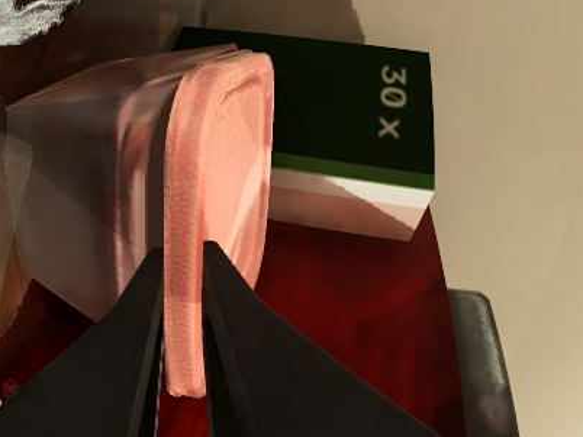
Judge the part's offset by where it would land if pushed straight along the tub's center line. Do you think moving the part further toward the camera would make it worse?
Yes
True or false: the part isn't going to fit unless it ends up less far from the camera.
False
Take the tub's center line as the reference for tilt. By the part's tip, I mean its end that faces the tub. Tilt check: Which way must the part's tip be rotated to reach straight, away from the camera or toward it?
The tip must be rotated 2° toward the camera.
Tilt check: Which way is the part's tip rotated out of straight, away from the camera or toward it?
The tip is rotated 2° away from the camera.
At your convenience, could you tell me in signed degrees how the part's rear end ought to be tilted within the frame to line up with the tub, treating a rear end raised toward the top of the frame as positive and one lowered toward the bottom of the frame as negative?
-4°
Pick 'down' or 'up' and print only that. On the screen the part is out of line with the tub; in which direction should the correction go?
up
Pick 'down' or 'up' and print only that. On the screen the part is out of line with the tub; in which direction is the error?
down
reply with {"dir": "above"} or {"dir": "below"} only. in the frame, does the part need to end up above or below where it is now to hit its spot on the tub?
{"dir": "above"}
